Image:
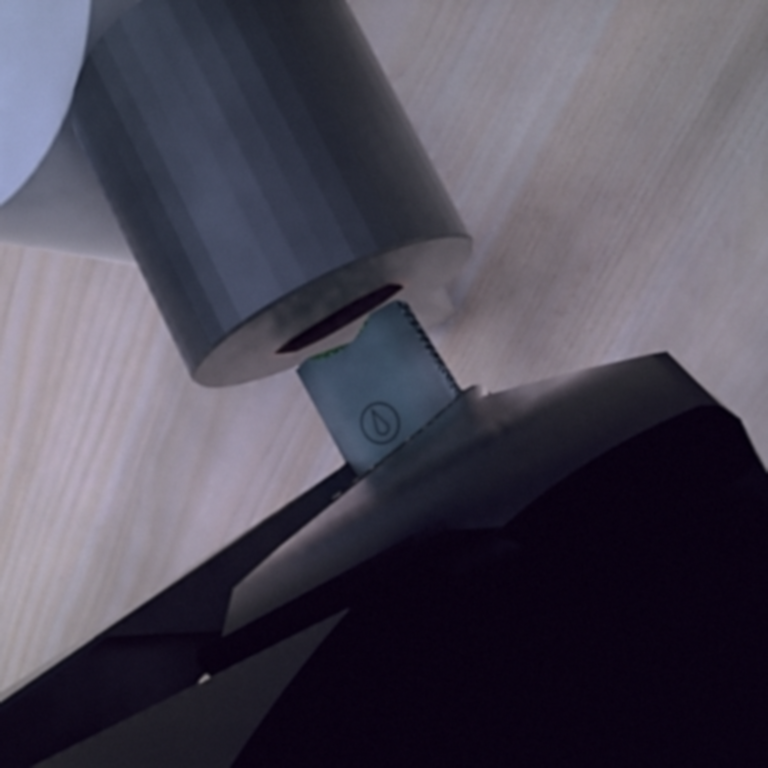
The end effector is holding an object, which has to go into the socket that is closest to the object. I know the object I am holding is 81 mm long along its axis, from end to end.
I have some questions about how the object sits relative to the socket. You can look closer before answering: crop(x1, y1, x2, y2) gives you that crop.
crop(240, 220, 490, 470)
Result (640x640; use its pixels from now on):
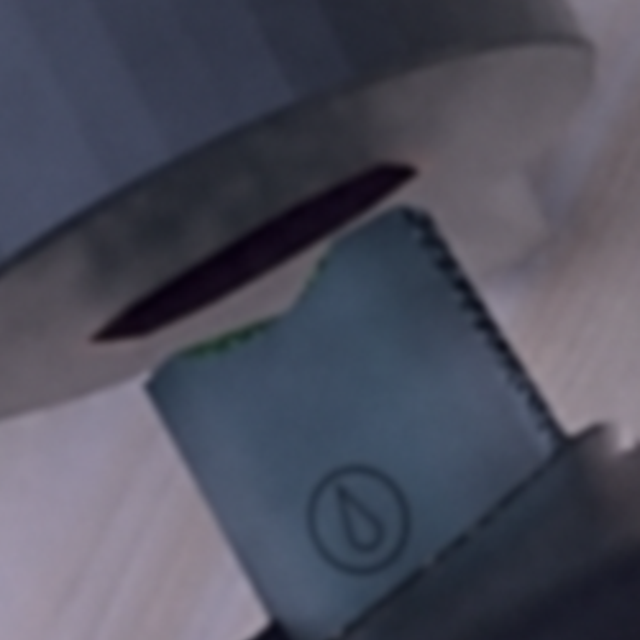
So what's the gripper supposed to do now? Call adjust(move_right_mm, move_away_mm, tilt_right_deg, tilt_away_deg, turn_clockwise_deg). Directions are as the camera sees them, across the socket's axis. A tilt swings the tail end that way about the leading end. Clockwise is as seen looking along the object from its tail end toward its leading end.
adjust(-0.7, -1.1, -3, 4, 0)
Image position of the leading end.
[285, 299]
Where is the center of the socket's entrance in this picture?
[253, 257]
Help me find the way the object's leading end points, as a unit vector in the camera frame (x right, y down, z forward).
[-0.50, -0.86, 0.14]
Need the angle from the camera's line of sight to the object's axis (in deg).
76
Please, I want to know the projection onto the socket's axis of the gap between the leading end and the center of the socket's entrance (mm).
3.6
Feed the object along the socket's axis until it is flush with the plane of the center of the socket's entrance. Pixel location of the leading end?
[263, 255]
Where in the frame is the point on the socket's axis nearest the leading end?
[275, 301]
